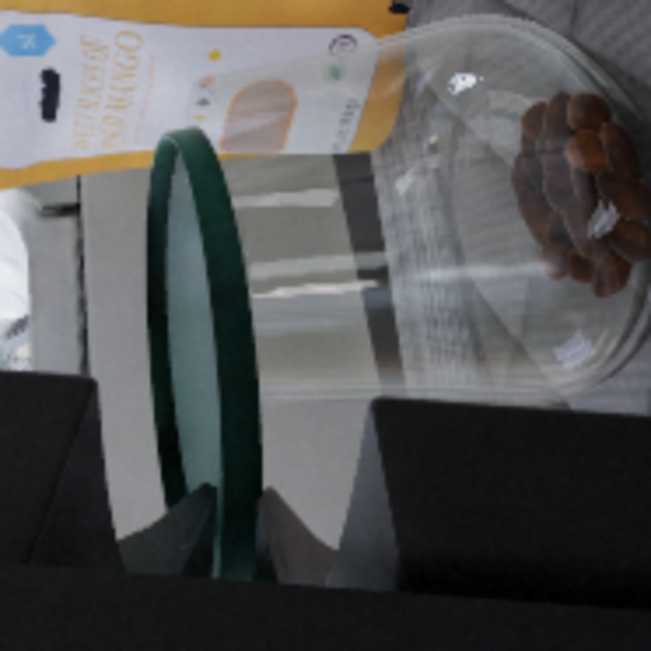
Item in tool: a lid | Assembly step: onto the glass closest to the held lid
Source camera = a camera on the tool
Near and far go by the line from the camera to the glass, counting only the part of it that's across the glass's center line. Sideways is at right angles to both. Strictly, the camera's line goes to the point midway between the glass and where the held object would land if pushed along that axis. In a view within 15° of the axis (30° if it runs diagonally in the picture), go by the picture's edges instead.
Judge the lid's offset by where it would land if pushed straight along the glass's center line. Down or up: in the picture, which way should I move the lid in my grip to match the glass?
up
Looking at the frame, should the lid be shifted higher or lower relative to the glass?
Higher
